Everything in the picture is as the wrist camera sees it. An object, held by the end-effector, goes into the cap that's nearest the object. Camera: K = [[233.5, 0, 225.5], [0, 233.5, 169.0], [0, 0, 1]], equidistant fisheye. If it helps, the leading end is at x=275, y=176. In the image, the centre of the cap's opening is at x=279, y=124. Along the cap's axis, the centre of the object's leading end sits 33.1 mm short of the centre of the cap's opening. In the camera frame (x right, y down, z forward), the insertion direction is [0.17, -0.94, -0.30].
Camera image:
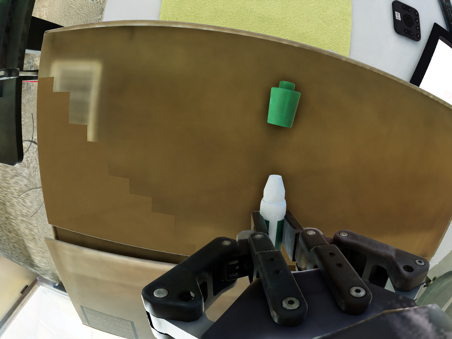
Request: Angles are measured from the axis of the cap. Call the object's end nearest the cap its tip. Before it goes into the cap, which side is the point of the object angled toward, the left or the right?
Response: It's angled toward the left.
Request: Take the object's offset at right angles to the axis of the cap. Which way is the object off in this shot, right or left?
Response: It's off to the right.
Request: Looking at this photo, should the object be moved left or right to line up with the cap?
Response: It should be moved left.
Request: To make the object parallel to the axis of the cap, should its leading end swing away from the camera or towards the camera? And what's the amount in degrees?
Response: towards, 2 deg
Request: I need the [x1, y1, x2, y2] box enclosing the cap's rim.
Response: [268, 122, 290, 127]
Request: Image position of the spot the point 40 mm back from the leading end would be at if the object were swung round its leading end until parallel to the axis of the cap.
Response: x=261, y=227
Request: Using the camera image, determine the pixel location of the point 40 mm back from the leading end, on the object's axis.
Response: x=271, y=230
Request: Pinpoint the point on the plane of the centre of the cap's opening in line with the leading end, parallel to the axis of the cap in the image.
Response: x=286, y=126
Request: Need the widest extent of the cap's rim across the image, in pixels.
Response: 22 px
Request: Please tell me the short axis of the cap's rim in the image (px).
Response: 2 px
